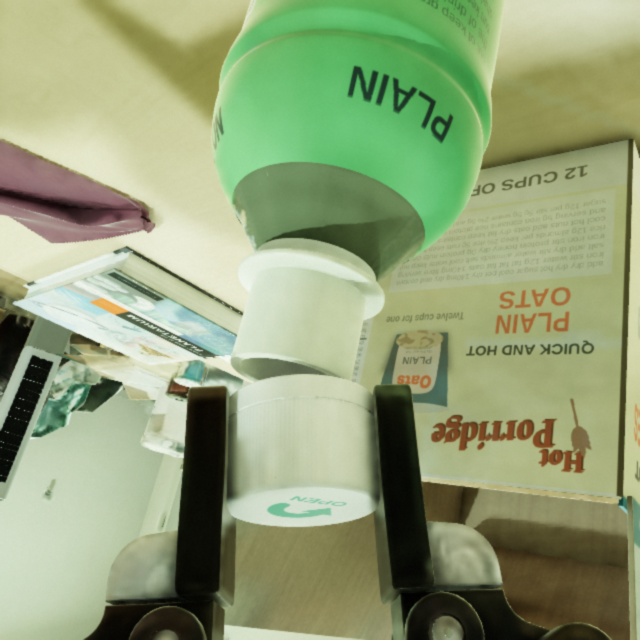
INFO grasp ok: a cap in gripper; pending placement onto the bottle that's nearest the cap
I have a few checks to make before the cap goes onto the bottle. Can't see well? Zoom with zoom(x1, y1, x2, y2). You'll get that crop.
zoom(200, 280, 480, 560)
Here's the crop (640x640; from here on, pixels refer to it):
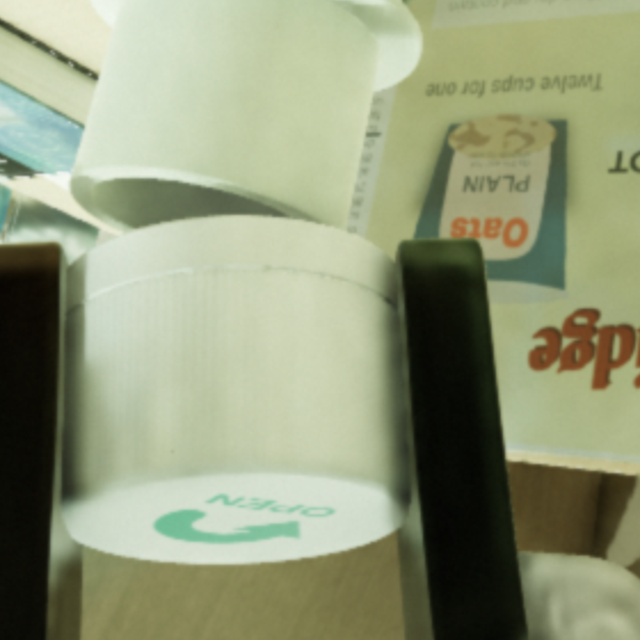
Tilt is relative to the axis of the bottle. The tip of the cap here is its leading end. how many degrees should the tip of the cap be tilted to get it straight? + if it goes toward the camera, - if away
+11°
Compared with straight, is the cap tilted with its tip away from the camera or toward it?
It's tilted with its tip away from the camera.
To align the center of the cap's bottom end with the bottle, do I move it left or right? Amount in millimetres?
Left, 3.8 mm
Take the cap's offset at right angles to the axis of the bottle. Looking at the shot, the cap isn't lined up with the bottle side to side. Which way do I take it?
Left
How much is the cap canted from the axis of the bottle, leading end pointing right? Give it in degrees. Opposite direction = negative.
-13
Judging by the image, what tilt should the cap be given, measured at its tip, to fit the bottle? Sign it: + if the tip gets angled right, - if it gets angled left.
13°
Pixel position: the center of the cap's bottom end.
(231, 290)
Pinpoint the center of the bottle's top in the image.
(204, 223)
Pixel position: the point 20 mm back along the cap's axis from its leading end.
(235, 515)
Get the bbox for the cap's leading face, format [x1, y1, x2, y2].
[59, 213, 401, 353]
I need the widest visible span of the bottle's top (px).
278 px
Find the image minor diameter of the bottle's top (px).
78 px
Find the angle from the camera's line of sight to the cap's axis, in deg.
66°
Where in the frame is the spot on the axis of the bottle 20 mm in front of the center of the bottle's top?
(150, 444)
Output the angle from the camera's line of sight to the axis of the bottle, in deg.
74°
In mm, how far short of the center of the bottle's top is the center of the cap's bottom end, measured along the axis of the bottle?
5.0 mm
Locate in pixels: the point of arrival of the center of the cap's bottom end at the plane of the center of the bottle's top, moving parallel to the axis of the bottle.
(243, 237)
